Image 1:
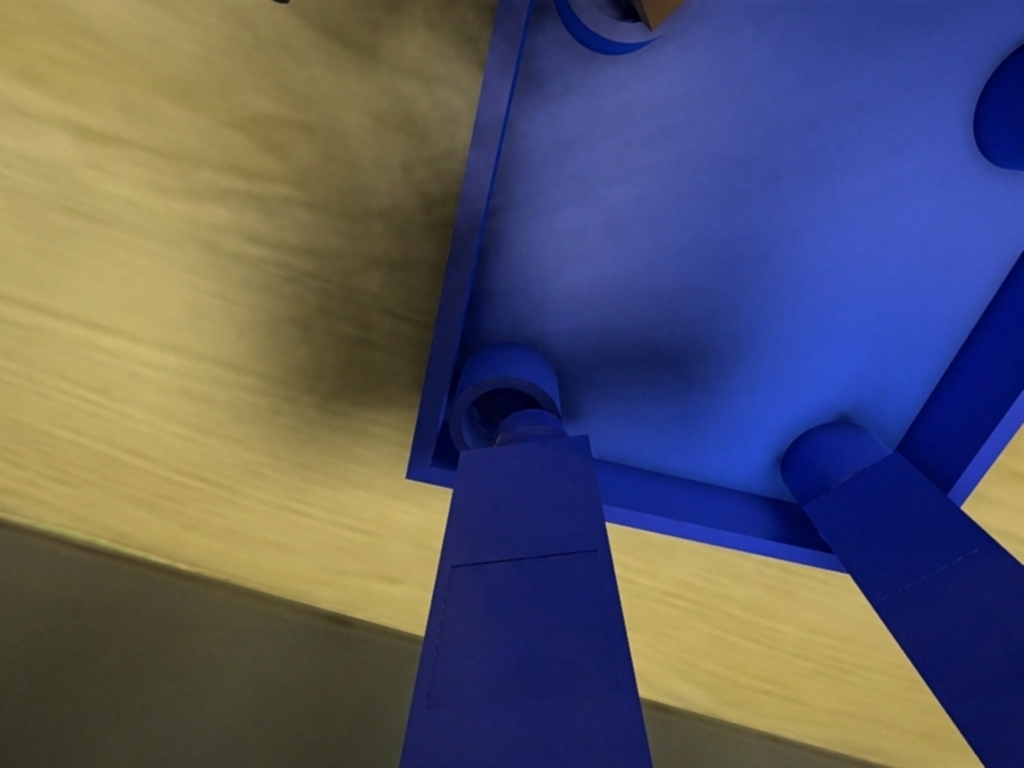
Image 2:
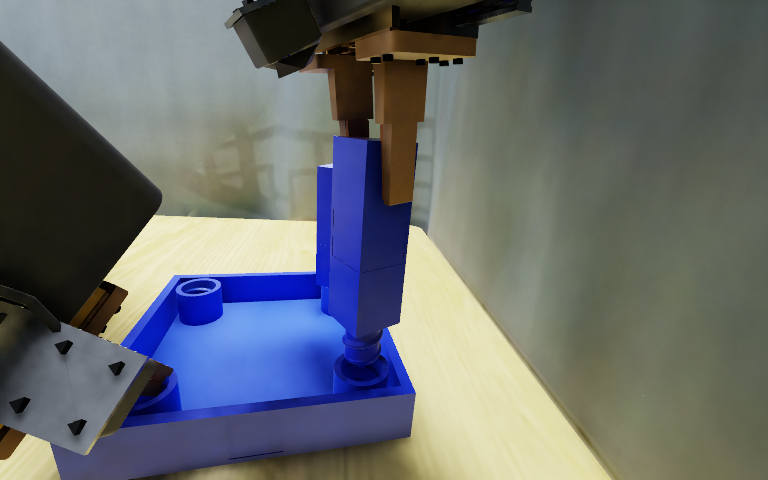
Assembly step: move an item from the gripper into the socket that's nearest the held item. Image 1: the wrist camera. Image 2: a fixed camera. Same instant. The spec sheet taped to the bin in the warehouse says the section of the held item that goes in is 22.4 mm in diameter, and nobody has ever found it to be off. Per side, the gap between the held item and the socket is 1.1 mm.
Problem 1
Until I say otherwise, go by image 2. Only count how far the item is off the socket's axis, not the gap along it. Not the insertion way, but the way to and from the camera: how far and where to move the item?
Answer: 7.9 mm closer to the camera

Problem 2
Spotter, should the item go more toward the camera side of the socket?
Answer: Yes

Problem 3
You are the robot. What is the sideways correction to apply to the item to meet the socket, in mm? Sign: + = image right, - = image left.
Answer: +0.8 mm

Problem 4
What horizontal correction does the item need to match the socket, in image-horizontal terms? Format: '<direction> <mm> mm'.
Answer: right 0.8 mm

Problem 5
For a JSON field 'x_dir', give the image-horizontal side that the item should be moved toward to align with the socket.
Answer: right
